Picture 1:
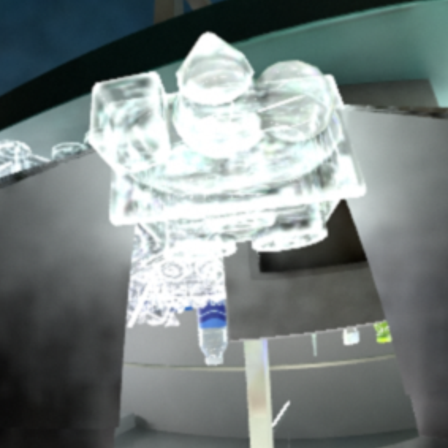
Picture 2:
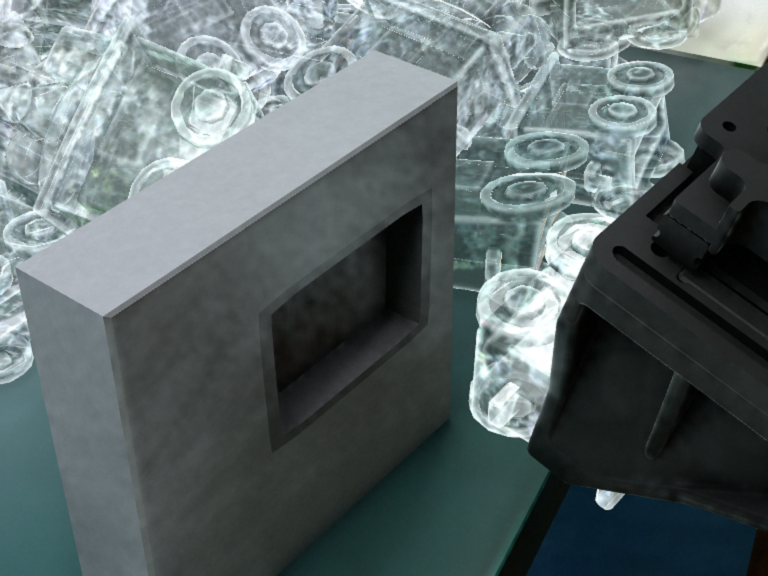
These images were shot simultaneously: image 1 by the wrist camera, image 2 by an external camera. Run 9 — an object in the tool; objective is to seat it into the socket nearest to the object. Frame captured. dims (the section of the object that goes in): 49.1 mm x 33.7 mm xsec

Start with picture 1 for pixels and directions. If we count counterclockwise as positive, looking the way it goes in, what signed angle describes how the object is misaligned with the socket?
2°
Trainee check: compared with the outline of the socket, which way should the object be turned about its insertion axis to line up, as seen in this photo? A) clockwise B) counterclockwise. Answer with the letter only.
A
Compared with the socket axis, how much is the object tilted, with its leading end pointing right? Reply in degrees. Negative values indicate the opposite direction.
0
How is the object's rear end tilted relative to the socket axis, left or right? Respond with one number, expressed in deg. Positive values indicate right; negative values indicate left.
0
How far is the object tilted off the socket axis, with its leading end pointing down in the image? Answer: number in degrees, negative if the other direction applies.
4
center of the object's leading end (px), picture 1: [240, 207]
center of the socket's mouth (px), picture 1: [320, 220]
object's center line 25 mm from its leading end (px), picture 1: [233, 178]
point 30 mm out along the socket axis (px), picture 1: [334, 200]
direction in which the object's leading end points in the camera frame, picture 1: [0.17, 0.39, 0.90]
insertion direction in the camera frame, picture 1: [0.17, 0.32, 0.93]
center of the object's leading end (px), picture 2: [514, 303]
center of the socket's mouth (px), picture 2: [352, 318]
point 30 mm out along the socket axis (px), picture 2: [458, 370]
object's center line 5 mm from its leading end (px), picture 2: [531, 312]
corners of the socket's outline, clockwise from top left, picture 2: [270, 311], [422, 200], [421, 323], [280, 440]
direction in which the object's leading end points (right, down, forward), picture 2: [-0.78, -0.43, 0.45]
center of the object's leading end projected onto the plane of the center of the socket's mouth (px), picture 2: [431, 265]
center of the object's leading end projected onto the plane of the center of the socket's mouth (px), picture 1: [245, 222]
